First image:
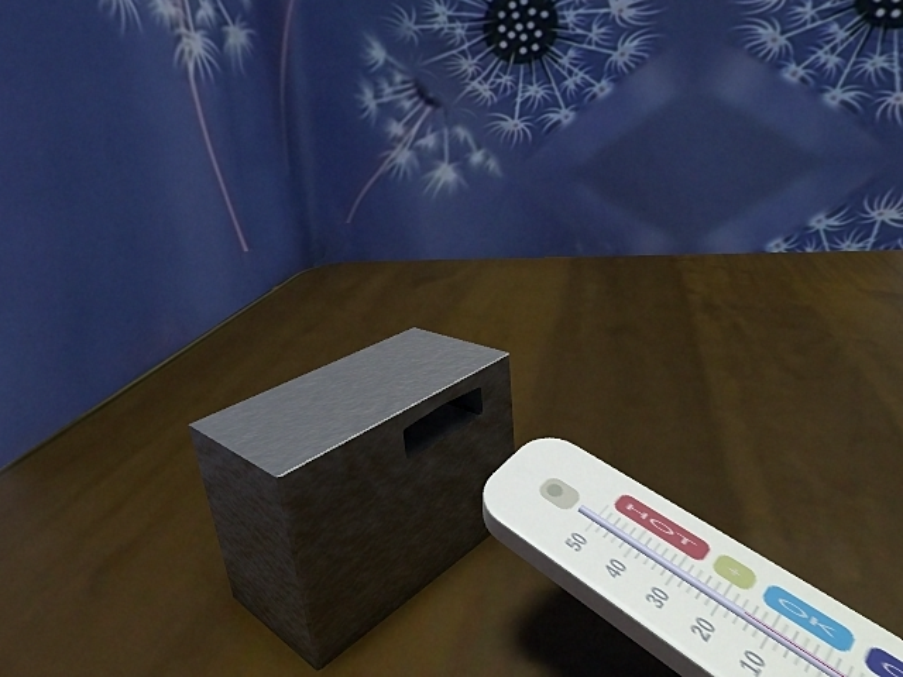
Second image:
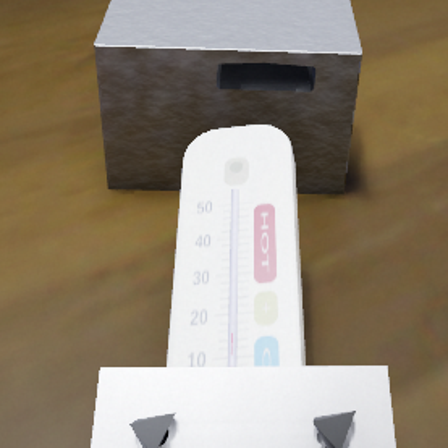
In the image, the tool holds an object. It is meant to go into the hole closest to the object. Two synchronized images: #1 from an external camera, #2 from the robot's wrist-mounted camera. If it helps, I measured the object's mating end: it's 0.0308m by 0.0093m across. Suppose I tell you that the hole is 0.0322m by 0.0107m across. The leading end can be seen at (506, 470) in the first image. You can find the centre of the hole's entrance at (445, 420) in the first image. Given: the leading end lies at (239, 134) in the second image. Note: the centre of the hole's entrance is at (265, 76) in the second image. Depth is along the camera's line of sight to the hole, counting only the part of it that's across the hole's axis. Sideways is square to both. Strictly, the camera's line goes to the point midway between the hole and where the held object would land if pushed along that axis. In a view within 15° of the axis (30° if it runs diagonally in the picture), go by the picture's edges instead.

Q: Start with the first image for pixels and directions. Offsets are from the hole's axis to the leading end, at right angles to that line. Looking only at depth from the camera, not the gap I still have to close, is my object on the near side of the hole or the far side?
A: It's on the near side.
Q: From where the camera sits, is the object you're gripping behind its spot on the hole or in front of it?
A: In front
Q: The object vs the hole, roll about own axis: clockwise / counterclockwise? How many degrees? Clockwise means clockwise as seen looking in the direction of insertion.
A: 11° counterclockwise
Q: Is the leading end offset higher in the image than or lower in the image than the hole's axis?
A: Lower
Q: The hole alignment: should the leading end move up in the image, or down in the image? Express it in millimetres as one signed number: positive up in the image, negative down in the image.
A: 6.3
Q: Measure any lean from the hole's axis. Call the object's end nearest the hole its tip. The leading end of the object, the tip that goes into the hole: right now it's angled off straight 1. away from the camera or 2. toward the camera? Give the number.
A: 2
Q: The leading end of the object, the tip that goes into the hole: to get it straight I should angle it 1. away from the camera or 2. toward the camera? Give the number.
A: 1
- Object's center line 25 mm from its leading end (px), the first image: (589, 525)
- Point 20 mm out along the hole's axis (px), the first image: (498, 440)
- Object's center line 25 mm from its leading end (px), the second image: (238, 208)
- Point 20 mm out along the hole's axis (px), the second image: (266, 112)
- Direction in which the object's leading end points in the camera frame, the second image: [-0.03, -0.71, 0.70]
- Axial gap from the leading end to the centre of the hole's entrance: 28.8 mm
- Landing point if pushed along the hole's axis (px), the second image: (241, 80)
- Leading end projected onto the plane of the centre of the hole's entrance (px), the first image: (426, 437)
